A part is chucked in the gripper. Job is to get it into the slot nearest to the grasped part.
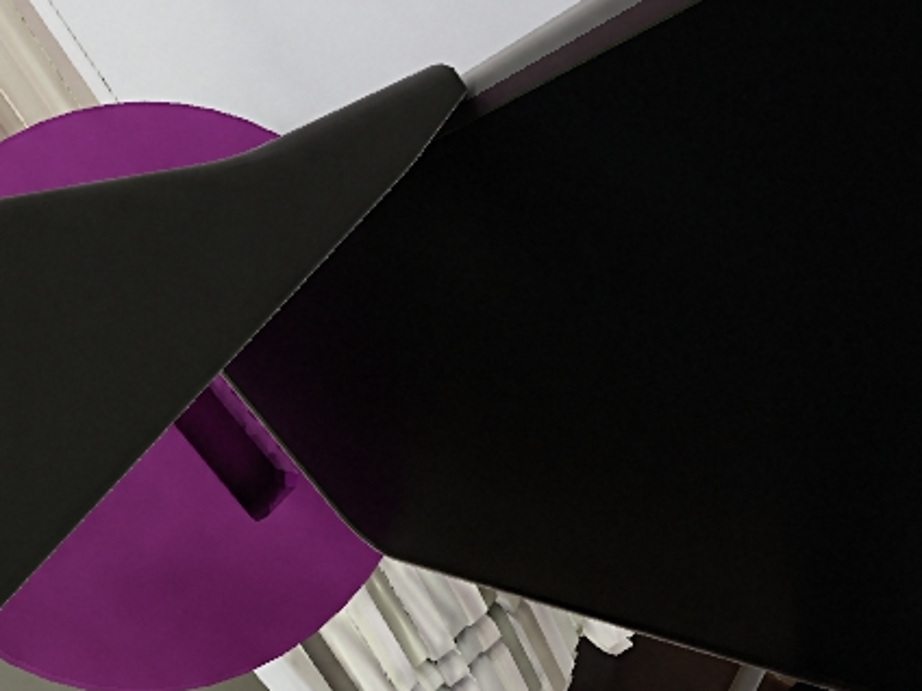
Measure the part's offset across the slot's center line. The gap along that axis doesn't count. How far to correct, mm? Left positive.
14.4 mm
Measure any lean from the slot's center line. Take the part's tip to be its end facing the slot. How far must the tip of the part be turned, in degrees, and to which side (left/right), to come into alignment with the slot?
5 degrees, right
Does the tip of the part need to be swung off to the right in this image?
Yes.
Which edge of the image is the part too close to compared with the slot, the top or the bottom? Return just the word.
bottom
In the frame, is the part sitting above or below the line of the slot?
Below
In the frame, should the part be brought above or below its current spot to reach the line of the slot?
Above
